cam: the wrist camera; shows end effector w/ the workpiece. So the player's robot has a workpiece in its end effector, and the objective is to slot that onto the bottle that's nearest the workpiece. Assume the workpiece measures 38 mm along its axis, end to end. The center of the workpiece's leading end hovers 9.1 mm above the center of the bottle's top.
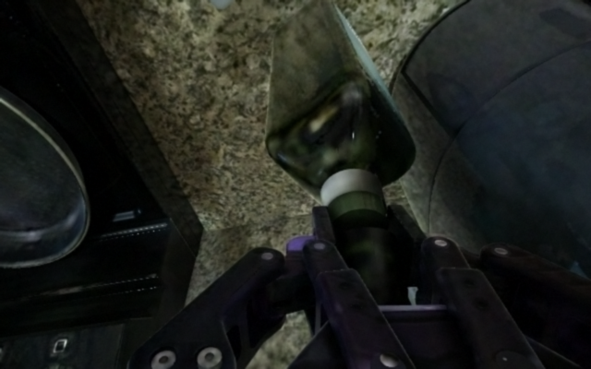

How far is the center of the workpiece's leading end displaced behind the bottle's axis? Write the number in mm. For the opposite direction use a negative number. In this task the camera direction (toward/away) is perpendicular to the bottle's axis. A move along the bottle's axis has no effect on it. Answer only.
-0.2

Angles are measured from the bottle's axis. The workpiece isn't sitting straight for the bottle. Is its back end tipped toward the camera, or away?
Away

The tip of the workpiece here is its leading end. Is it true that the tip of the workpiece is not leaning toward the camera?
No

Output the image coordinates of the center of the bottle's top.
[359, 230]

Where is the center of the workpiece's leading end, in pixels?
[361, 245]

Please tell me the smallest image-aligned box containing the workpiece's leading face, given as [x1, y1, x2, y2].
[327, 227, 397, 260]

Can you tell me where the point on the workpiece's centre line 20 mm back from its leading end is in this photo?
[368, 289]

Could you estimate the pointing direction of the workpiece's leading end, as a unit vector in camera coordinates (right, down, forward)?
[-0.02, -0.79, 0.61]

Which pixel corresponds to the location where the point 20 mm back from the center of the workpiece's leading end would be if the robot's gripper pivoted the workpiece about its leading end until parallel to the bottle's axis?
[370, 283]

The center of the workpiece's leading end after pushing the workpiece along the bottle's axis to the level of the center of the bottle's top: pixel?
[358, 229]
